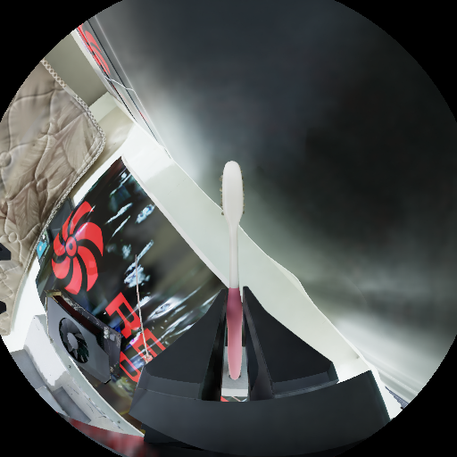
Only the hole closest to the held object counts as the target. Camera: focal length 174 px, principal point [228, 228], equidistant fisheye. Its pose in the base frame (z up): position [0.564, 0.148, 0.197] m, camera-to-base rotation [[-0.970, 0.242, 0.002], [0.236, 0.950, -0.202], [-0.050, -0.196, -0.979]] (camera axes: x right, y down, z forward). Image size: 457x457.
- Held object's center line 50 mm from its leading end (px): [234, 349]
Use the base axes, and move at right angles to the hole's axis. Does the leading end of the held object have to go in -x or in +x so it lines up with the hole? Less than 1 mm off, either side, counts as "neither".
neither
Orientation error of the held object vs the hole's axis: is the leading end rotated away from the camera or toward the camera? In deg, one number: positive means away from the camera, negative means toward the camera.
-3
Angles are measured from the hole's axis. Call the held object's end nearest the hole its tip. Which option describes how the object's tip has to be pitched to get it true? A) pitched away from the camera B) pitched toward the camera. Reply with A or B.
A
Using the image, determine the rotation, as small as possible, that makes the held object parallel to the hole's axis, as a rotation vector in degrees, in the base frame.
[-3, 1, 0]
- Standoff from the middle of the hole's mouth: 1.4 mm
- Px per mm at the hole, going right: 1.0
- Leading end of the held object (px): [234, 378]
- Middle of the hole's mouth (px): [234, 373]
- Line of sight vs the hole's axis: 29°
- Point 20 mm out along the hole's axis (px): [234, 364]
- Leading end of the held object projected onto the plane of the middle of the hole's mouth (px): [234, 379]
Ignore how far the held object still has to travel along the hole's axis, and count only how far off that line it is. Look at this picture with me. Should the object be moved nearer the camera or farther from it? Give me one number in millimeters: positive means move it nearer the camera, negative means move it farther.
-7.0 mm
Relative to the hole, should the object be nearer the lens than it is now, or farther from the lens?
Farther
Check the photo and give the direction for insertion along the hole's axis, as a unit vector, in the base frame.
[0.21, 0.89, -0.42]
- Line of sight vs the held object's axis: 30°
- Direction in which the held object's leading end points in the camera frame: [0.02, 0.98, 0.18]
